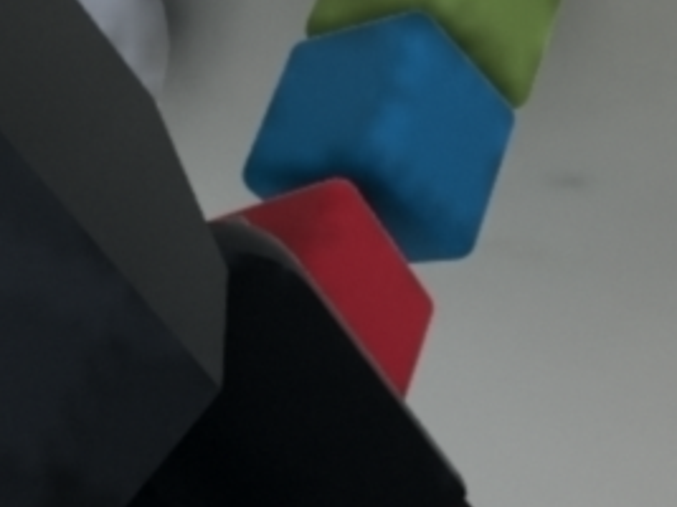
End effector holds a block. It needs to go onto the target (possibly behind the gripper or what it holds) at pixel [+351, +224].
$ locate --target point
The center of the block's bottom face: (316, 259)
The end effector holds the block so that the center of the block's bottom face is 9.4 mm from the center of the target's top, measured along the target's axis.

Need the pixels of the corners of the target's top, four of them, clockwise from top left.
(234, 184), (365, 163), (470, 265), (339, 274)
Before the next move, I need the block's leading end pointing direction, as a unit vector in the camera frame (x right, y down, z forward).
[0.34, -0.71, 0.62]
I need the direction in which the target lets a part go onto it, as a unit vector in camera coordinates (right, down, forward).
[0.35, -0.87, 0.34]
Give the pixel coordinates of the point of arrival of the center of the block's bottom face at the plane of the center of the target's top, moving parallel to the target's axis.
(338, 201)
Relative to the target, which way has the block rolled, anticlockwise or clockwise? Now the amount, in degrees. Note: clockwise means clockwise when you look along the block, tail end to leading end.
clockwise, 1°
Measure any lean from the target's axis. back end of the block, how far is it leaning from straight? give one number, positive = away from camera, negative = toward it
-19°
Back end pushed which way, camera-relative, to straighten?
Away from the camera.
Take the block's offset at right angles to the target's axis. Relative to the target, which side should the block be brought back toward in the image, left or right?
Right
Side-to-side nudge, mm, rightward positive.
3 mm
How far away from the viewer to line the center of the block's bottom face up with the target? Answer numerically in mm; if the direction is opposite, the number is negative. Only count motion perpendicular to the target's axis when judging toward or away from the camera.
5
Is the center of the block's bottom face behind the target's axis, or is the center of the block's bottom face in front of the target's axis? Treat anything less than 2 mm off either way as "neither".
in front
